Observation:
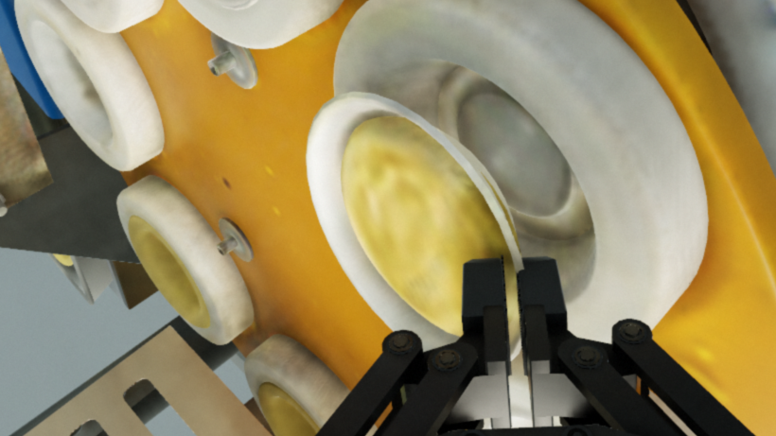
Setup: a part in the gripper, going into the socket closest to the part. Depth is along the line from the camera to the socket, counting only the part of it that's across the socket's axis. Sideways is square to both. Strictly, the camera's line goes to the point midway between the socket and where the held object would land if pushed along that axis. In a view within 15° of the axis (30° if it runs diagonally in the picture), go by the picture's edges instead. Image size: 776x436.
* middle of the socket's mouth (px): (474, 188)
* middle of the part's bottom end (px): (445, 208)
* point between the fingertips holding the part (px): (509, 263)
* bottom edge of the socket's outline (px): (565, 305)
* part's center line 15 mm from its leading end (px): (403, 238)
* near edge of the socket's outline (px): (546, 132)
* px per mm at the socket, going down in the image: 4.1
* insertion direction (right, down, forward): [0.69, -0.46, 0.56]
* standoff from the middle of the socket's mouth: 4.4 mm
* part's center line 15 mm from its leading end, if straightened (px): (403, 242)
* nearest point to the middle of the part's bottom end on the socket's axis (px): (462, 198)
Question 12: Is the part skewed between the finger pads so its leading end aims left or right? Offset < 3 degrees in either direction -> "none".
right
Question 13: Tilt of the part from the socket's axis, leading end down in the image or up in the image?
down
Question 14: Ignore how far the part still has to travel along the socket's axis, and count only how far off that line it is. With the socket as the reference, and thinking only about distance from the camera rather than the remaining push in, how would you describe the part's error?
Further from the camera than the target
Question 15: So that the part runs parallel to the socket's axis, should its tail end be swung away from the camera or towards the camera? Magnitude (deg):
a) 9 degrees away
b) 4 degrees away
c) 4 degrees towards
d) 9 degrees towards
b
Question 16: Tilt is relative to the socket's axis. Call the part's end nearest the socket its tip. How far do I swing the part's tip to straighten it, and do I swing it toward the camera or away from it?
4°, toward the camera
